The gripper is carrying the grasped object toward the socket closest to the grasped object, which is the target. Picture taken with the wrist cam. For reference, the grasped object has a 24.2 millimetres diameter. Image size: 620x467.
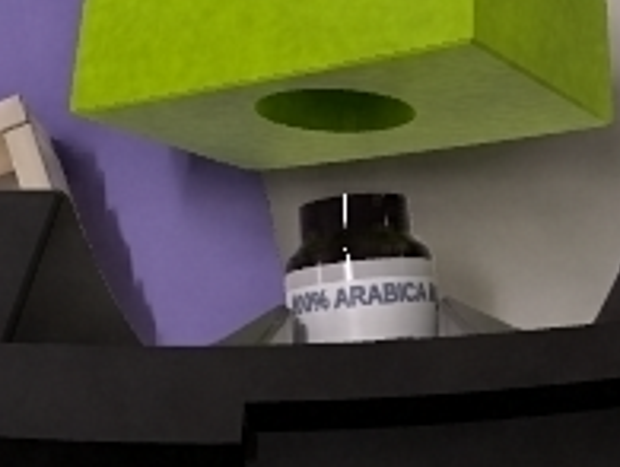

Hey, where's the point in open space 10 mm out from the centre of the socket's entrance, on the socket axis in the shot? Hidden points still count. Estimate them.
(332, 169)

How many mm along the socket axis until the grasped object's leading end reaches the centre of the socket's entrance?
17 mm

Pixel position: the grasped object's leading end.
(353, 205)

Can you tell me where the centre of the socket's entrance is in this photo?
(334, 112)

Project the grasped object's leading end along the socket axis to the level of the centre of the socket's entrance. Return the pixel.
(357, 108)

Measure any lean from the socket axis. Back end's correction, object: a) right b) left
b

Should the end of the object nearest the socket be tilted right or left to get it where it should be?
right

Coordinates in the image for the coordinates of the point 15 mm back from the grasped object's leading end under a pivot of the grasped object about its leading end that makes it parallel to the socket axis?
(349, 296)

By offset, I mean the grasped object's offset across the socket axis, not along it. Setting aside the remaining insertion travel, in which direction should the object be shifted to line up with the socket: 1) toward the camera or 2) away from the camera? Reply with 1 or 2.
2

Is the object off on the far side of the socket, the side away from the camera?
No

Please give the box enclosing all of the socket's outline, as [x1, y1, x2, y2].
[253, 88, 416, 132]
